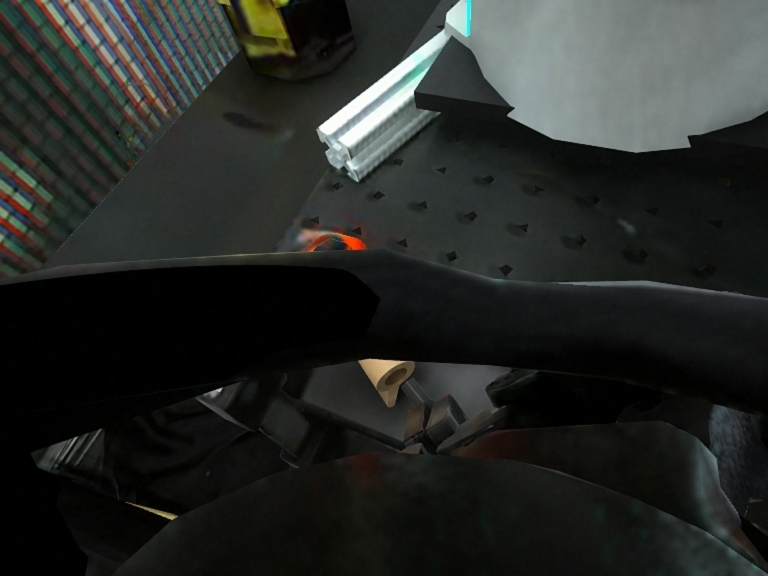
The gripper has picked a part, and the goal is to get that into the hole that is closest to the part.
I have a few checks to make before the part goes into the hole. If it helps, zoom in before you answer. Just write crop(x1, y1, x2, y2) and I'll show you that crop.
crop(360, 340, 460, 440)
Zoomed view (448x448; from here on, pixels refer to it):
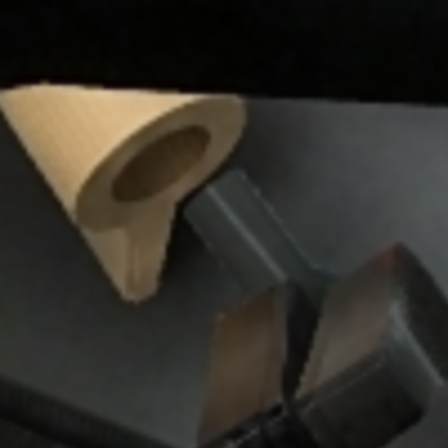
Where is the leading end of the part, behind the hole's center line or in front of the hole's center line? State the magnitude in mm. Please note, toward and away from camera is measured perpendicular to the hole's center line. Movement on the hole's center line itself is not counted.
3 mm in front
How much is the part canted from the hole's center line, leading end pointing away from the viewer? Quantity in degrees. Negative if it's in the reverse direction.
-13
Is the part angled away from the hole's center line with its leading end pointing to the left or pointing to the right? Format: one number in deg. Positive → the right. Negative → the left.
-2
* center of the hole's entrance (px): x=160, y=164
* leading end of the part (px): x=211, y=190
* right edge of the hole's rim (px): x=208, y=130
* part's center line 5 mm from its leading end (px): x=247, y=238
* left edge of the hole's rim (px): x=112, y=199
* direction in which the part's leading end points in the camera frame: [-0.59, -0.74, 0.33]
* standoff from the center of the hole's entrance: 6 mm
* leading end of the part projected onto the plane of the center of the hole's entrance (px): x=173, y=136
